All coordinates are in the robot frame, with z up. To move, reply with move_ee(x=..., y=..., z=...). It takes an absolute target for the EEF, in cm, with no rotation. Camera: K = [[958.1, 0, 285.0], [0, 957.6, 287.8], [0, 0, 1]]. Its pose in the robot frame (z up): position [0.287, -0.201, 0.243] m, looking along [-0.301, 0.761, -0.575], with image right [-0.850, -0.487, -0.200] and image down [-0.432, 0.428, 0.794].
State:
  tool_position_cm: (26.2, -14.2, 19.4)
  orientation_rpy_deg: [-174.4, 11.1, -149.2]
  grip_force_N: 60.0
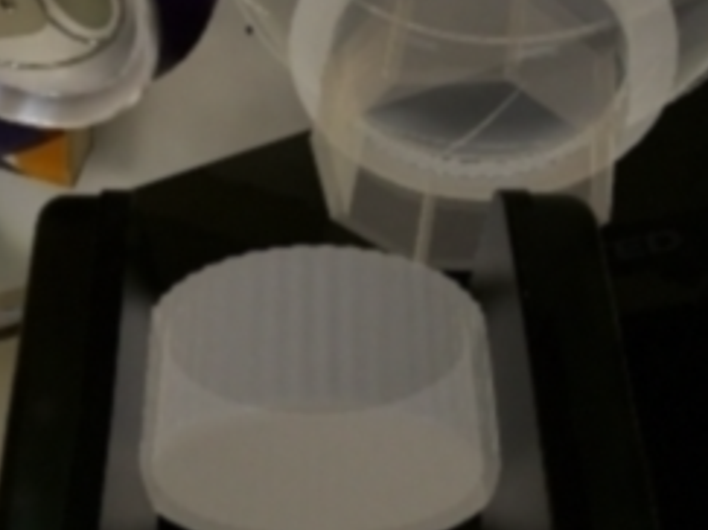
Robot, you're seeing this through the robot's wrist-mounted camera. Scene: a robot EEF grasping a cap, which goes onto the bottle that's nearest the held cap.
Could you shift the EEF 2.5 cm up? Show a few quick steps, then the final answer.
Now at (26.2, -14.2, 19.4)
Move by (0.0, 0.0, 2.5)
x: 26.2 + 0.0 = 26.2
y: -14.2 + 0.0 = -14.2
z: 19.4 + 2.5 = 21.9
Answer: move_ee(x=26.2, y=-14.2, z=21.9)
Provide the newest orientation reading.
[-174.4, 11.1, -149.2]
